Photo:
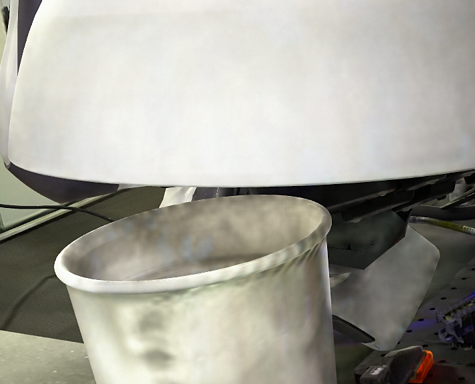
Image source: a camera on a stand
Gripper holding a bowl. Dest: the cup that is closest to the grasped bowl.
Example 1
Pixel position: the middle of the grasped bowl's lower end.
(273, 141)
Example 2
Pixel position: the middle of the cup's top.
(191, 233)
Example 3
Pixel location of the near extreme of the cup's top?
(191, 277)
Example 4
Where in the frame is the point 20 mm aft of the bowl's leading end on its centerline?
(271, 81)
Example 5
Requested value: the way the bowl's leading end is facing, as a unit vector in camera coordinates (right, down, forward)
[0.04, 0.98, 0.18]
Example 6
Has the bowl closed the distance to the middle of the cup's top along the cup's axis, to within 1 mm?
no
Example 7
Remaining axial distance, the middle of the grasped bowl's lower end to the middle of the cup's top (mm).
24 mm
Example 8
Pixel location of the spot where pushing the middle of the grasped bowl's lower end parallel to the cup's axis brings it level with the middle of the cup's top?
(284, 210)
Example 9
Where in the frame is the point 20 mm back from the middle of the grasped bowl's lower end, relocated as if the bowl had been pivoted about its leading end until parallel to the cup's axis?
(263, 82)
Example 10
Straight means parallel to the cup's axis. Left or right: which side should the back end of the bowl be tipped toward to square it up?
Left
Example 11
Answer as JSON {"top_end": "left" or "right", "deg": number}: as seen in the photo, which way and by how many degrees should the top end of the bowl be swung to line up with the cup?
{"top_end": "left", "deg": 8}
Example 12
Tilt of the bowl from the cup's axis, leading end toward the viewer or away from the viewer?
toward
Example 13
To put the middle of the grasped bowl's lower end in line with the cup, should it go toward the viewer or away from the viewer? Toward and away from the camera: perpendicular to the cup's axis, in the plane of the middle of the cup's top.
toward
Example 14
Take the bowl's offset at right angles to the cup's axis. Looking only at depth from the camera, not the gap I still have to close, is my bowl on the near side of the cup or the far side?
It's on the far side.
